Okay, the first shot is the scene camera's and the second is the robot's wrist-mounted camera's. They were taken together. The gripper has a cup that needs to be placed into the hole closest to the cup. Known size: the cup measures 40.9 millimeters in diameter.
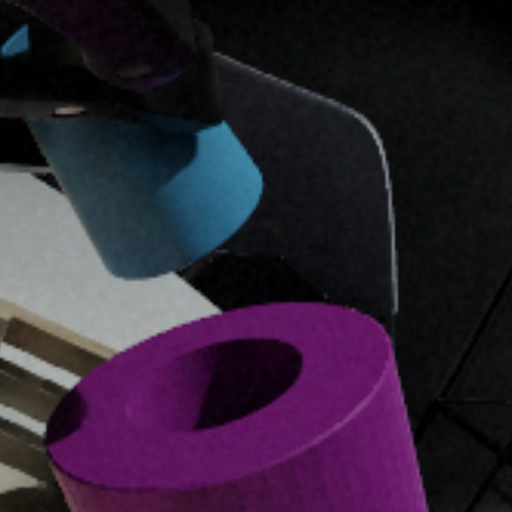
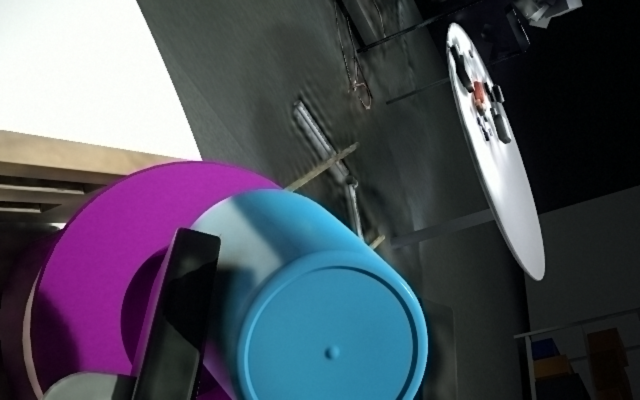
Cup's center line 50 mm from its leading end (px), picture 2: (327, 347)
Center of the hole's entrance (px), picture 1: (213, 381)
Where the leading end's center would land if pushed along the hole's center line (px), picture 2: (217, 298)
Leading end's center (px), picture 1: (181, 218)

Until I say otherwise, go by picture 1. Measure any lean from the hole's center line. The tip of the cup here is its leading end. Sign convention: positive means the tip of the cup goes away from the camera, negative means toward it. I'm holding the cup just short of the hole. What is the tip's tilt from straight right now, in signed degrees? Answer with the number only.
13
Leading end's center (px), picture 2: (266, 283)
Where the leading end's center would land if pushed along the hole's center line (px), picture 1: (229, 369)
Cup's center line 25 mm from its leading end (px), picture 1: (126, 129)

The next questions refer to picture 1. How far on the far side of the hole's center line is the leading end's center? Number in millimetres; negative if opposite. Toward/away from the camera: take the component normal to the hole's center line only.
+4

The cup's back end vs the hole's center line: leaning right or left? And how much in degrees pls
Left, 14°
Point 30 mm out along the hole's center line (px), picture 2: (240, 311)
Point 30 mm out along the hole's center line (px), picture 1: (175, 266)
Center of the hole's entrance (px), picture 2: (206, 319)
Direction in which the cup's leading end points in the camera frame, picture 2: [-0.25, -0.08, 0.96]

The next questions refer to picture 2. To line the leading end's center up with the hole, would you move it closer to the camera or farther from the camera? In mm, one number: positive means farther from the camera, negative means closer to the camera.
-4

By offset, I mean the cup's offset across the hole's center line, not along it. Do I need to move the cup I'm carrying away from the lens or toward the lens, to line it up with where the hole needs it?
I need to move it toward the lens.

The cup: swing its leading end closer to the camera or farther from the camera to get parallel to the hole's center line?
Closer

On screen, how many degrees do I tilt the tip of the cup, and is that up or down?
14°, down

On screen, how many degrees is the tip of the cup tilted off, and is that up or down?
14°, up
